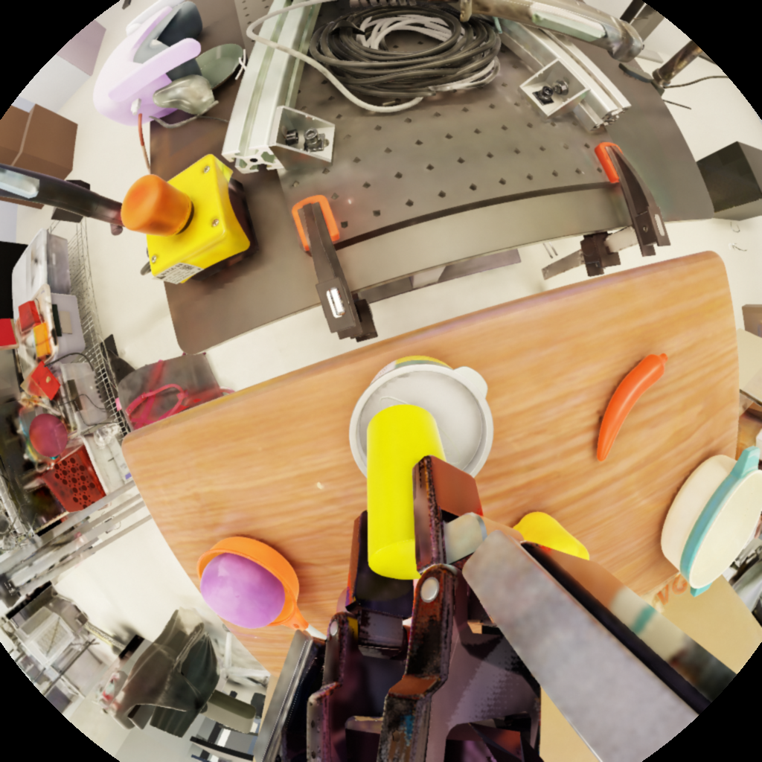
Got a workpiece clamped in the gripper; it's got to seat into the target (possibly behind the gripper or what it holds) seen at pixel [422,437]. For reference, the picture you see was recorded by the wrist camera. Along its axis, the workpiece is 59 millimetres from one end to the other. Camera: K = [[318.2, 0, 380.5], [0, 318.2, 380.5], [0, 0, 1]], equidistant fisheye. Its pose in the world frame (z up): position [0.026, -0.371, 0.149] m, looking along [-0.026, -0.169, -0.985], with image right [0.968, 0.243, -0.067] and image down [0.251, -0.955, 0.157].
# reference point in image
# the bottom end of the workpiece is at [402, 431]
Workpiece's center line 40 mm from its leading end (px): [411, 510]
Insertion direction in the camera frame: [0.07, -0.16, 0.99]
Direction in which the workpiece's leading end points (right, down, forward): [-0.03, -0.54, 0.84]
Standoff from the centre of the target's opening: 6.8 mm
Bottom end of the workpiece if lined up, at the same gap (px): [423, 442]
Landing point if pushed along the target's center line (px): [402, 427]
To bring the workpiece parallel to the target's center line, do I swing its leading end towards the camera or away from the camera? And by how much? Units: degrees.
Away, 24 deg
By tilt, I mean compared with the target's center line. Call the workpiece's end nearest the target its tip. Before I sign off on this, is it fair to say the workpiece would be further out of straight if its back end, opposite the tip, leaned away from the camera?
Yes
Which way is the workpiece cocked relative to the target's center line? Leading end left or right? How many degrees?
Left, 3 deg
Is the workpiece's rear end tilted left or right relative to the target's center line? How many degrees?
Right, 3 deg
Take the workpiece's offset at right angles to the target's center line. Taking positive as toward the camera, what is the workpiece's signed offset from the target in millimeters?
+5.7 mm
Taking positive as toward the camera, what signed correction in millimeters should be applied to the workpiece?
-5.7 mm
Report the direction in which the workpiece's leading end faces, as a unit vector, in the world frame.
[-0.19, 0.37, -0.91]
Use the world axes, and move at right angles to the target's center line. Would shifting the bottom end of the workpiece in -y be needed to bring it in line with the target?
Yes
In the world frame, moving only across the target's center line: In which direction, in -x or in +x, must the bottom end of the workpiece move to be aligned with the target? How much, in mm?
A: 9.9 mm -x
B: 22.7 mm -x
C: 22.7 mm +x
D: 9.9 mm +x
D
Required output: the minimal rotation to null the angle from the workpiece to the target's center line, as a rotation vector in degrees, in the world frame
[-22, -11, 0]
